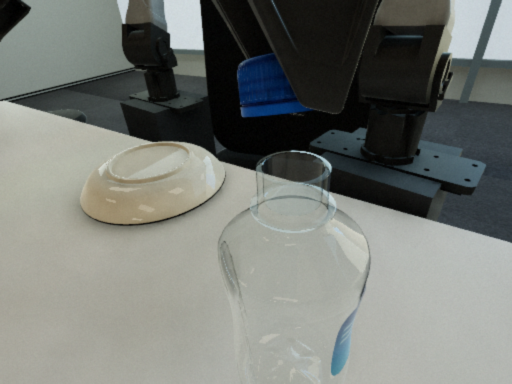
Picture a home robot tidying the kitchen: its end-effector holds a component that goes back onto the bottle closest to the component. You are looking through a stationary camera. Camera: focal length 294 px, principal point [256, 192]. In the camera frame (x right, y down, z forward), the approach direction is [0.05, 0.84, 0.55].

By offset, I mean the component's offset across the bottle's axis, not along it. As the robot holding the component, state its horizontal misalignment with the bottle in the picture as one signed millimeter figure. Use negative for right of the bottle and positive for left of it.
+1.7 mm
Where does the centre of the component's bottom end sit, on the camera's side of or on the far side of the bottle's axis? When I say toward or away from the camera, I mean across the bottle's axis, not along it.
Far side
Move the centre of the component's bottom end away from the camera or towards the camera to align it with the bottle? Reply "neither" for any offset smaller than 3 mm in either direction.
Towards
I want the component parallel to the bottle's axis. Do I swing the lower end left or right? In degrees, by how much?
Left, 5°
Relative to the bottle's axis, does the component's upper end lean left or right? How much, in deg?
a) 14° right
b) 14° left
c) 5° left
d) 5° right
c
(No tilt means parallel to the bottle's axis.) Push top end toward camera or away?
toward
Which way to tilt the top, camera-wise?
Toward the camera.
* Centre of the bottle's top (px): [293, 165]
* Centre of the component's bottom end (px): [288, 111]
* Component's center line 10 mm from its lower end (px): [286, 79]
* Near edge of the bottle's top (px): [293, 186]
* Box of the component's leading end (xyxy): [241, 105, 337, 117]
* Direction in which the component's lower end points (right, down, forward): [0.11, 0.95, 0.28]
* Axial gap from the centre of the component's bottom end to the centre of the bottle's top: 18.0 mm
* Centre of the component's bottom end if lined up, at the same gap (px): [293, 116]
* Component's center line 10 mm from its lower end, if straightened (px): [288, 80]
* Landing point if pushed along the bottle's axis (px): [288, 159]
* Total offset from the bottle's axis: 5.6 mm
